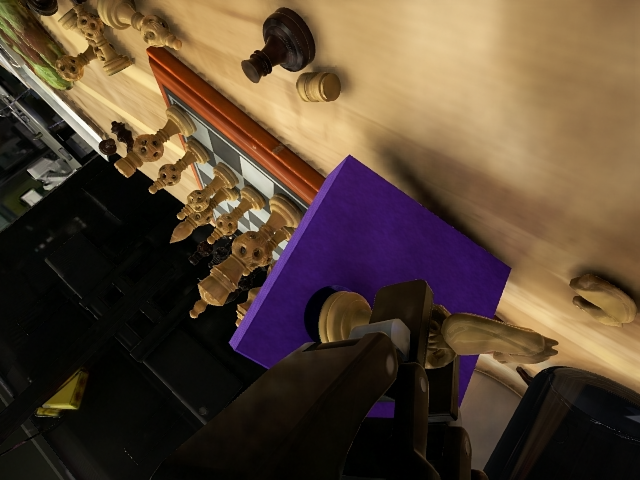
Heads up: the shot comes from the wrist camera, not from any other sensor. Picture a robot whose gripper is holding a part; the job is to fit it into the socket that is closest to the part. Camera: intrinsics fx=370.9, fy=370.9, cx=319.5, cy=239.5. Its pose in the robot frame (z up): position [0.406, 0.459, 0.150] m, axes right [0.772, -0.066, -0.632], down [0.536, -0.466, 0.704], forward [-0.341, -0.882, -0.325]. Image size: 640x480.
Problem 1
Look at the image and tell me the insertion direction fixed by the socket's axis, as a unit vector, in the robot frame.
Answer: [-0.47, -0.88, 0.00]
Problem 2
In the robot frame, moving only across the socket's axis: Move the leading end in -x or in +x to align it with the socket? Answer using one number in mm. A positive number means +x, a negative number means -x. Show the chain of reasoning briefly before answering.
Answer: Move down in the image ≈ -2.7 mm, along [0.49, -0.26, 0.83]
Move away from the camera ≈ -0.1 mm, along [0.73, -0.39, -0.56]
x: -2.7 × 0.49 + -0.1 × 0.73 = -1.4 mm
Answer: -1.4
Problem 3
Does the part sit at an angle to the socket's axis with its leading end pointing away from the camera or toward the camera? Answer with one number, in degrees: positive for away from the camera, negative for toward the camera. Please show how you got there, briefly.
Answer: If it were straight, the part would be seen about 21° from end-on
It's seen about 47° from end-on
Its rear end leans 47 - 21 = 26° away from the camera, so its leading end points toward the camera
Answer: -26
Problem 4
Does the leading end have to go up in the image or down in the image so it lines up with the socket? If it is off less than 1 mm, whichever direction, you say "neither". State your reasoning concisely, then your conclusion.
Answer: Leading end at [341, 324], socket at [335, 317]
Gap along the axis ≈ 8.8 mm
Pushed straight in, it lands at [334, 323]
Its miss has a component of 5.6 px down in the image
Scale that way ≈ 2.05 px/mm
Offset = 5.6 / 2.05 = 2.7 mm
Answer: Up
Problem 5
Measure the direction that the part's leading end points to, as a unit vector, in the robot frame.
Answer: [-0.73, -0.63, 0.26]
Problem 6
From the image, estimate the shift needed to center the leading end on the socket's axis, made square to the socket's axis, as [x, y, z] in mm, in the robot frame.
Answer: [-1.4, 0.8, -2.2]
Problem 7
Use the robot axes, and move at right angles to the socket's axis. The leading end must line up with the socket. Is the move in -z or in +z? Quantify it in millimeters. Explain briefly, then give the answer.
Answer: Move down in the image ≈ -2.7 mm, along [0.49, -0.26, 0.83]
Move away from the camera ≈ -0.1 mm, along [0.73, -0.39, -0.56]
z: -2.7 × 0.83 + -0.1 × -0.56 = -2.2 mm
Answer: 2.2 mm -z
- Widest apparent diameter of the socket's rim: 65 px
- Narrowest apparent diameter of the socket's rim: 60 px
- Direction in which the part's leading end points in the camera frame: [-0.69, 0.09, 0.72]
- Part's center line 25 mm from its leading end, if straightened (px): [362, 327]
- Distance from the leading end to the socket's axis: 2.7 mm
